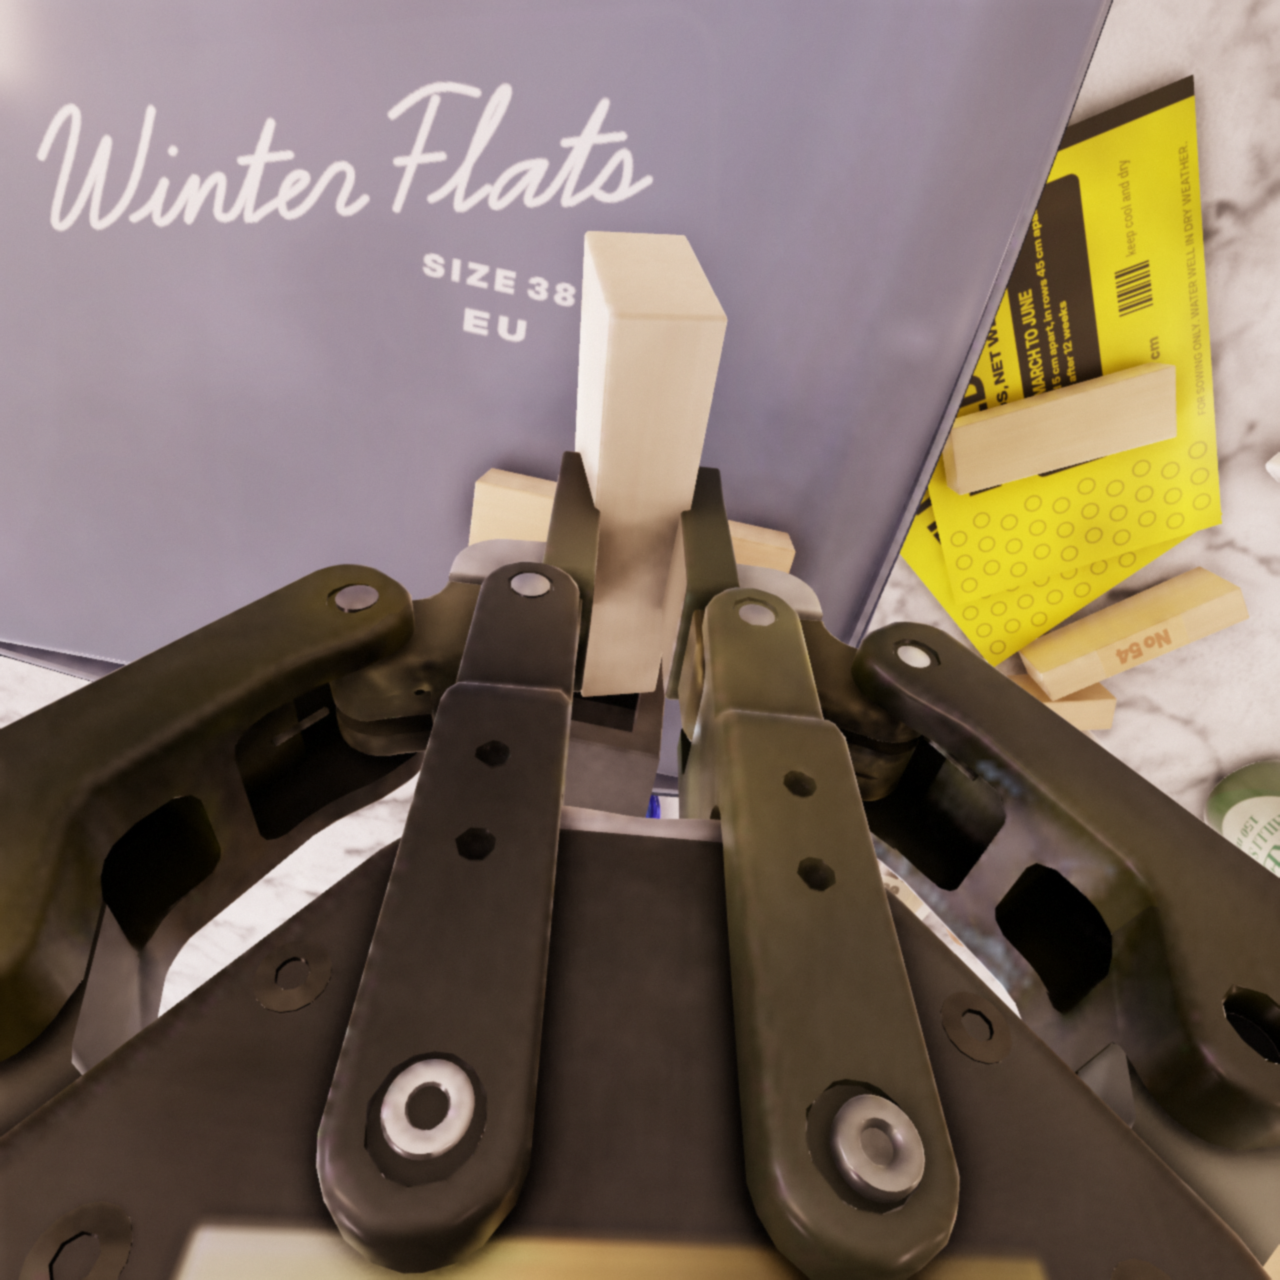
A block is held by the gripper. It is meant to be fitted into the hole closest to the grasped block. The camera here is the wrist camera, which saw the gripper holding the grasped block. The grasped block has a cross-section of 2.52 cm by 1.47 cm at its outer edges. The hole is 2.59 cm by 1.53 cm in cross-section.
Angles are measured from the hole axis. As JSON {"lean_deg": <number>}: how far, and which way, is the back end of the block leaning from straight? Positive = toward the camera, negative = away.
{"lean_deg": 23}
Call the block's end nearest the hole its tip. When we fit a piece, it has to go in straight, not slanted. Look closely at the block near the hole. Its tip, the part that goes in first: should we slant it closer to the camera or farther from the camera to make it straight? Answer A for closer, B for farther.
A
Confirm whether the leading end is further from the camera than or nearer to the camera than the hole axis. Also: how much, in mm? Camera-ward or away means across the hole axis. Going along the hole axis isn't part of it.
6.2 mm further
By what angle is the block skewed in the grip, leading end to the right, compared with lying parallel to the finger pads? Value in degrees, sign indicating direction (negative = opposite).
1
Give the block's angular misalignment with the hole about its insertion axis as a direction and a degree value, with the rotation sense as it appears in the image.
anticlockwise 17 deg
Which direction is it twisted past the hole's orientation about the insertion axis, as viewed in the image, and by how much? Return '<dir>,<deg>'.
counterclockwise,17
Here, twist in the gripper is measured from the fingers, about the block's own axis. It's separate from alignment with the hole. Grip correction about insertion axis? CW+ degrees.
+11°
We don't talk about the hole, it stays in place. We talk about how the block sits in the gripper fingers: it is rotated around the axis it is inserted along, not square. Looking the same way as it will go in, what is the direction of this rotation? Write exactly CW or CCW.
CCW
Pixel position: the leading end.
[609, 646]
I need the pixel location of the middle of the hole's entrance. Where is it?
[602, 691]
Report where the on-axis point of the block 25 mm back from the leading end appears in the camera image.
[619, 556]
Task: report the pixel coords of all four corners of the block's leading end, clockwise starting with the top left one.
[567, 604], [634, 601], [655, 693], [581, 698]
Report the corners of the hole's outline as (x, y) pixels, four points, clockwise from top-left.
[575, 656], [644, 670], [635, 732], [554, 716]
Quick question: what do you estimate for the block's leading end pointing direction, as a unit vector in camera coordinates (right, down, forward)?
[-0.10, 0.66, 0.75]
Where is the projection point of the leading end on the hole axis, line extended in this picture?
[609, 660]
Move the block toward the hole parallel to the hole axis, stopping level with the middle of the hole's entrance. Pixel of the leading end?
[603, 676]
